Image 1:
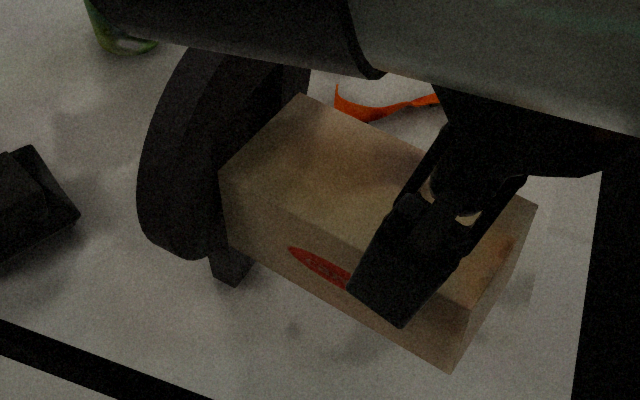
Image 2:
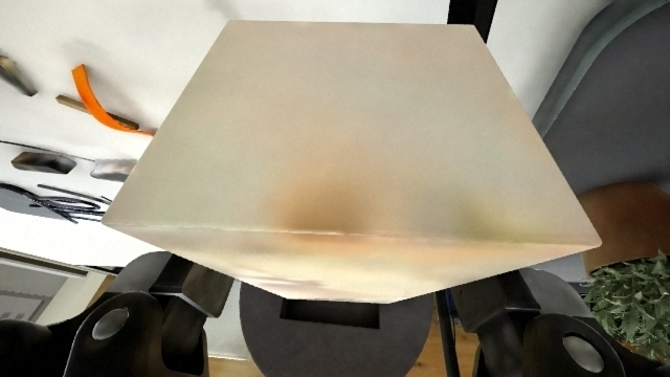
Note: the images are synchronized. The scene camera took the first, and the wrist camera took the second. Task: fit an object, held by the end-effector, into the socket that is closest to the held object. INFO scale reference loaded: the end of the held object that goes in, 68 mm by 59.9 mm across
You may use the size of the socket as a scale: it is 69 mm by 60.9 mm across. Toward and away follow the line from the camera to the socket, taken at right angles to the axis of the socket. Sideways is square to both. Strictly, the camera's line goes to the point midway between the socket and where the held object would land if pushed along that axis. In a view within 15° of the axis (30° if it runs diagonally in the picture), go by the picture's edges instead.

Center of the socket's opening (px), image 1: (248, 138)
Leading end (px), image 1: (262, 168)
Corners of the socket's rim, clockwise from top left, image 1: (283, 57), (279, 138), (213, 217), (210, 137)
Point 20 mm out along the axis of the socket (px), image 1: (281, 153)
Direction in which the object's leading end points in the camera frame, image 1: [-0.83, -0.44, 0.35]
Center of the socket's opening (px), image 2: (332, 276)
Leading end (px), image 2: (339, 255)
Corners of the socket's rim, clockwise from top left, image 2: (296, 235), (378, 239), (380, 329), (279, 318)
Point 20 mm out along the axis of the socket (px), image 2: (329, 269)
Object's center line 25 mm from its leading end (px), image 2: (339, 245)
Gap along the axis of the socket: 12.1 mm
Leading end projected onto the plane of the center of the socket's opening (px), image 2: (340, 260)
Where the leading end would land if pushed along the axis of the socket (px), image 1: (243, 159)
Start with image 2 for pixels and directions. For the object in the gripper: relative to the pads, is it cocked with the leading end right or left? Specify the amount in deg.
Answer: 0°
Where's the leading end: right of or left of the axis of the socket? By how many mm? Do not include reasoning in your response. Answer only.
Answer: 9.9 mm right
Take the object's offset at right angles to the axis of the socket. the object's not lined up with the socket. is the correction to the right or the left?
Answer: to the left
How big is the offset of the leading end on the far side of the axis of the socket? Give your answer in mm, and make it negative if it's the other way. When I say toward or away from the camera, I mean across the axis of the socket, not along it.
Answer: 8.7
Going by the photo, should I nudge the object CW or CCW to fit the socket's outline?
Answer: Nudge it 3° CW.
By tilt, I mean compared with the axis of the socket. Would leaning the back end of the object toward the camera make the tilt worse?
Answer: Yes
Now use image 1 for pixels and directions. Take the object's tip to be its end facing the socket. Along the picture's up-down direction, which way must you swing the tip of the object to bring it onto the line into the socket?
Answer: Downward
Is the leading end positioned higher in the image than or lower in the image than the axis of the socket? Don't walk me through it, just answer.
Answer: Lower
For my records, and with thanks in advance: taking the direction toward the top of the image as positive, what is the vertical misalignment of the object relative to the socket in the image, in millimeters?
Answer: -11.6 mm
